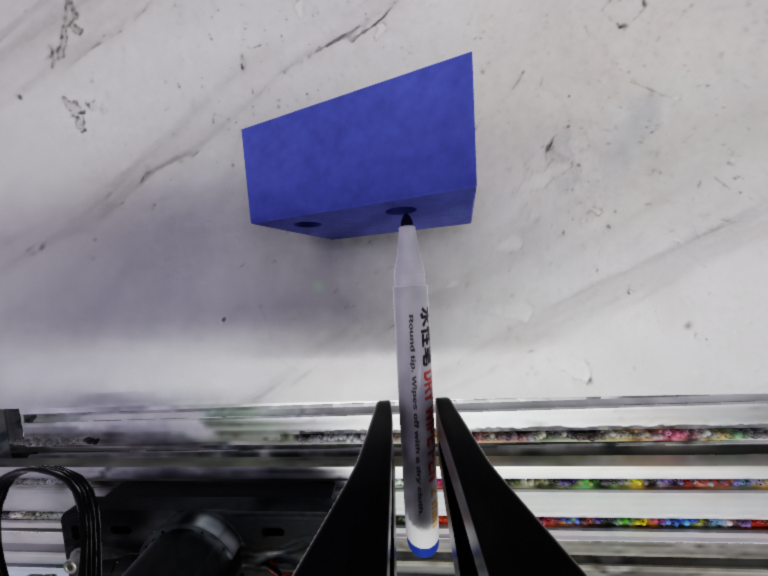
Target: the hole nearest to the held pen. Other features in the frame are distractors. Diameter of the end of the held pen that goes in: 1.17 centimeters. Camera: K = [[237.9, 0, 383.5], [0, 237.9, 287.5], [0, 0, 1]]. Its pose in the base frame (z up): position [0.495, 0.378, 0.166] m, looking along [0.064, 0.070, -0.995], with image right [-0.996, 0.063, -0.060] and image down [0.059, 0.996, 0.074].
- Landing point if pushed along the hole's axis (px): (405, 204)
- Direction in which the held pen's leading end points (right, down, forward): [-0.06, -1.00, -0.04]
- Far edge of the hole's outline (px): (401, 214)
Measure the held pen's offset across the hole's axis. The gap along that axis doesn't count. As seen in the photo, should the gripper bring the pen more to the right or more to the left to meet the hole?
It should bring it more to the left.
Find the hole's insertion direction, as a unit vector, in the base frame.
[0.00, -1.00, 0.00]
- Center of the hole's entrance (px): (400, 210)
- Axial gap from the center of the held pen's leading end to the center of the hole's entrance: 3.2 mm
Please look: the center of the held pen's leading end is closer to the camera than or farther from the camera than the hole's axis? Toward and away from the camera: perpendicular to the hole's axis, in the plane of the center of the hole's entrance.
Closer
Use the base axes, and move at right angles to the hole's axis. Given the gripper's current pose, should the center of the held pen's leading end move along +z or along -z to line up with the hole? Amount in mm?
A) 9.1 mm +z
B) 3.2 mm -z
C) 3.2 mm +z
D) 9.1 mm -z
D
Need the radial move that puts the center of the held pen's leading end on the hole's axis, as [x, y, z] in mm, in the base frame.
[1.7, 0.0, -9.1]
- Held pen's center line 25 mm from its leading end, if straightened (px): (410, 280)
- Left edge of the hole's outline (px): (385, 212)
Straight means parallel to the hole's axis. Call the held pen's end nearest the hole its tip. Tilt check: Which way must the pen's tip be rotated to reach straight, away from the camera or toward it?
The tip must be rotated 2° toward the camera.
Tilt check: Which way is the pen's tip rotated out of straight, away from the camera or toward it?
The tip is rotated 2° away from the camera.
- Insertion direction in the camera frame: [-0.06, -1.00, -0.07]
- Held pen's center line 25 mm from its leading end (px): (409, 280)
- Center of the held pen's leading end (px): (406, 213)
